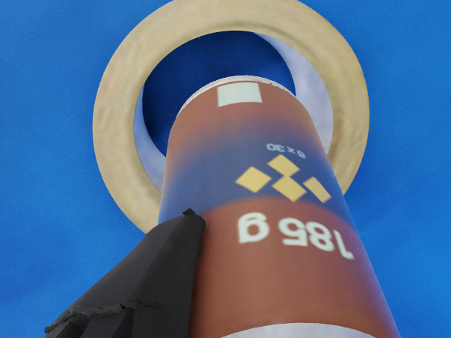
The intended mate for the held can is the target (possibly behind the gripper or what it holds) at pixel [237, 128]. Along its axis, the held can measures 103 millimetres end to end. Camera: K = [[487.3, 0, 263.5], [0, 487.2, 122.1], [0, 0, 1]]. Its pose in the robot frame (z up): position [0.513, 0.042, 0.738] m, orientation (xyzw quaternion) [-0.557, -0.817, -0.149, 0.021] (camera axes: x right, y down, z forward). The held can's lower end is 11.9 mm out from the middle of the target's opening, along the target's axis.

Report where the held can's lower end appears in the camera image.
(242, 139)
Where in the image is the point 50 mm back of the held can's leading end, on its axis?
(254, 233)
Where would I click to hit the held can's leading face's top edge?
(242, 75)
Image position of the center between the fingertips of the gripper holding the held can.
(276, 299)
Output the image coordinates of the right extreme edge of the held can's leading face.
(310, 139)
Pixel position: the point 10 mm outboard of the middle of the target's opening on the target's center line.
(241, 135)
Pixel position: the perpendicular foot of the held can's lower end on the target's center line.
(242, 136)
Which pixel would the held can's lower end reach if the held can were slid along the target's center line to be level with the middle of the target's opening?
(237, 131)
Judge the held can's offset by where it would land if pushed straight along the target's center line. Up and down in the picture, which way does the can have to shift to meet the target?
Up
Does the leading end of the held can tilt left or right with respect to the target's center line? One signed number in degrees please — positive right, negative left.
+5
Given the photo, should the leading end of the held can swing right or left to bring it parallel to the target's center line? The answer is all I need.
Left
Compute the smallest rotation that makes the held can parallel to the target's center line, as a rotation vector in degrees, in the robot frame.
[1, -16, 0]
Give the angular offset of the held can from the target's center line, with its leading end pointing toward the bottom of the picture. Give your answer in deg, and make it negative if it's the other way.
-16
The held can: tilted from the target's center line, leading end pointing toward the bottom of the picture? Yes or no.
No
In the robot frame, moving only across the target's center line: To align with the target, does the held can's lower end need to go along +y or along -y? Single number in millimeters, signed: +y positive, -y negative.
-0.3
